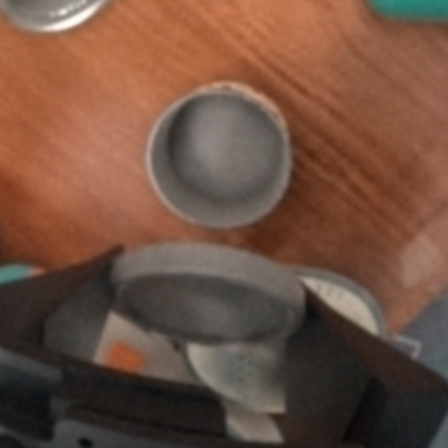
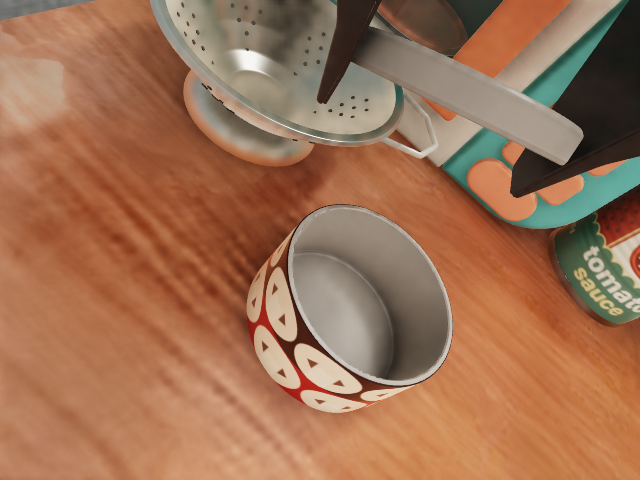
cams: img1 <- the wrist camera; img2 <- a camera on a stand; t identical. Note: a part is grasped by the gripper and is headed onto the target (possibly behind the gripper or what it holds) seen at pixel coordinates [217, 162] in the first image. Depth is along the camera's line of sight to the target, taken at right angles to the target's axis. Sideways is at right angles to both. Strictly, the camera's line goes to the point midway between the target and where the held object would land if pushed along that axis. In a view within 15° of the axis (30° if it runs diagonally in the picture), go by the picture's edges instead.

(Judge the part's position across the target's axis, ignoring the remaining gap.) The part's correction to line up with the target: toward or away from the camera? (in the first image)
Toward
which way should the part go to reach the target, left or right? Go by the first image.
left
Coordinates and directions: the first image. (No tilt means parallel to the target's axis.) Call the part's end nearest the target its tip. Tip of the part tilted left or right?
Left
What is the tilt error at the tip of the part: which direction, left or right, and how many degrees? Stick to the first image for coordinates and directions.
Left, 8°
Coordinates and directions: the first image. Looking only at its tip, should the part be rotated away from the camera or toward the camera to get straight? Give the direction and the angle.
Away from the camera, 27°
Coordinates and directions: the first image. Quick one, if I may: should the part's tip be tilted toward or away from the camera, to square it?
Away
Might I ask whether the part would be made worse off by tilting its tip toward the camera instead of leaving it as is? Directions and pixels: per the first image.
Yes
